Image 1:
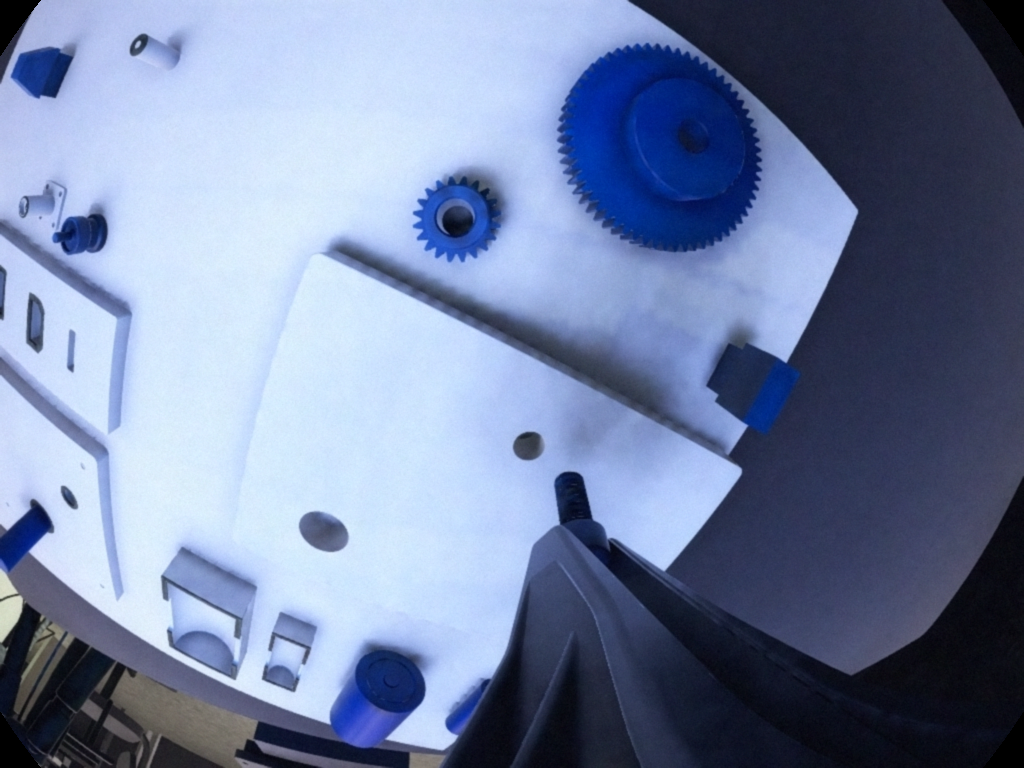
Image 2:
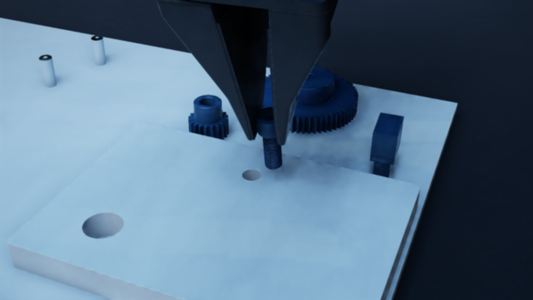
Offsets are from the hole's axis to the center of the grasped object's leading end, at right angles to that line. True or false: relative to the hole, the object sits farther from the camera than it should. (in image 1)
True
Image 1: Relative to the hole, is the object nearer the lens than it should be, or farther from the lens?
Farther
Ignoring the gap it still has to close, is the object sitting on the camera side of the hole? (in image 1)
No
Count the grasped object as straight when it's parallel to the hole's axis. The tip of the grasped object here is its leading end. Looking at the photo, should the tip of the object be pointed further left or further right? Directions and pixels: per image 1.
It should be pointed further left.
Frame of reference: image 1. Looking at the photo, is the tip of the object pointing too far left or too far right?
It's pointing too far right.
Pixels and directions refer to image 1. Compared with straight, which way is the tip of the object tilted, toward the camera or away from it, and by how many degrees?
Toward the camera, 6°
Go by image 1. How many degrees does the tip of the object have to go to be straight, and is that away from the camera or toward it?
6°, away from the camera
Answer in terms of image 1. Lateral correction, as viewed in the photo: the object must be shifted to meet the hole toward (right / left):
Left
